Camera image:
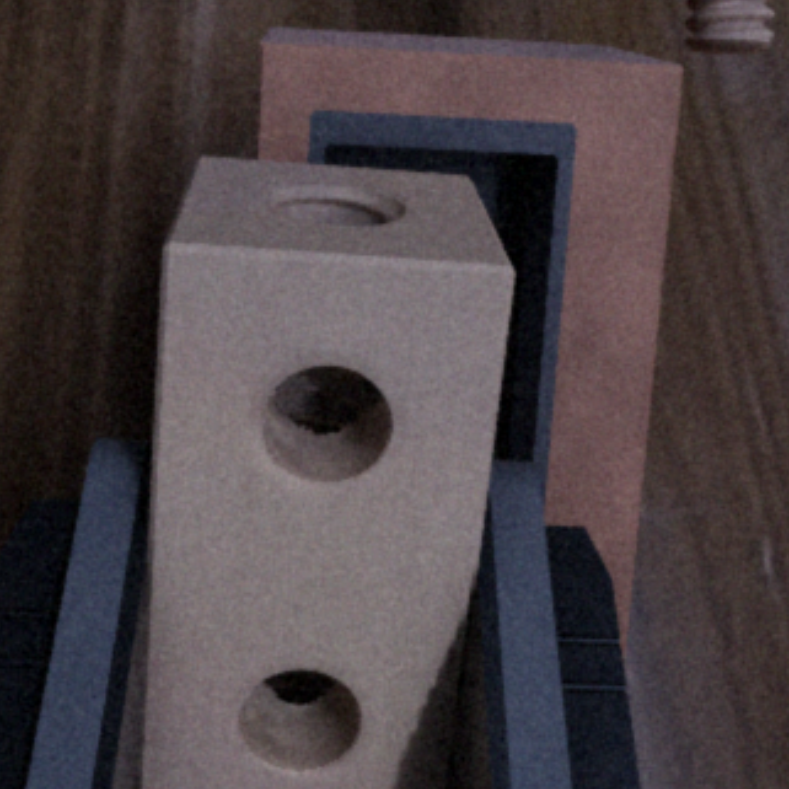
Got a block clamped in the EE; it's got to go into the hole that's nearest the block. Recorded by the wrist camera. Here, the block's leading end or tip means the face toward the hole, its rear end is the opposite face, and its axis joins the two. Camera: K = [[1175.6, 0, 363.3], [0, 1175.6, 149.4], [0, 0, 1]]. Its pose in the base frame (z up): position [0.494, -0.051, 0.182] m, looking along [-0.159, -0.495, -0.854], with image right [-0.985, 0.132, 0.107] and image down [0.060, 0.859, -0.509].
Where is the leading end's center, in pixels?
[312, 423]
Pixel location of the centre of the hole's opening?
[426, 378]
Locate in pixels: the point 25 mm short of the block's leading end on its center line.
[312, 549]
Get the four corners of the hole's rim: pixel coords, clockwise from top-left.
[325, 143], [558, 155], [521, 597], [301, 590]
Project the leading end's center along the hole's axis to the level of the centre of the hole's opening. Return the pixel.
[313, 356]
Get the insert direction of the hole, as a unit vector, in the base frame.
[-0.12, -0.63, -0.77]
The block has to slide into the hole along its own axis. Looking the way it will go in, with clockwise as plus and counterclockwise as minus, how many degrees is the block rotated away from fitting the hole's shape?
+2°
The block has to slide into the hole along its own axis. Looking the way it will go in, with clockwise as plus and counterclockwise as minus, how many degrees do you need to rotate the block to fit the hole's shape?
-2°
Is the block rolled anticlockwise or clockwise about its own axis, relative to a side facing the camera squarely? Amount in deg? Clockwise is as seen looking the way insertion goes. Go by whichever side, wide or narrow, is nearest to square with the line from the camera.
Clockwise, 4°
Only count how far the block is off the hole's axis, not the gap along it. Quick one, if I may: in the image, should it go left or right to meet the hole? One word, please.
right
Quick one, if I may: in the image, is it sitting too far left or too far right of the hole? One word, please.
left
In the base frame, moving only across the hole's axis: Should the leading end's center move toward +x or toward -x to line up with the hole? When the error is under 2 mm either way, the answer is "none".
-x
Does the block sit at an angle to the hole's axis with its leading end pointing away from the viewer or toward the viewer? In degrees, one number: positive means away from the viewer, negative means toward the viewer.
-5
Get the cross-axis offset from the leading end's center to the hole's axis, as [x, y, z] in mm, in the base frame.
[-15.1, 4.2, -0.9]
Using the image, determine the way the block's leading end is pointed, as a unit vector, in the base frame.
[-0.13, -0.70, -0.71]
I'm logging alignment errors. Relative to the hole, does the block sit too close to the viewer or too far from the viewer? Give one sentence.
It sits too close to the viewer.
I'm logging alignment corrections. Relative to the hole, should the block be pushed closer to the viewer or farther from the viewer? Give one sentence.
It should be pushed farther from the viewer.
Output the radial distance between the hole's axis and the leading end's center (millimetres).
15.7 mm
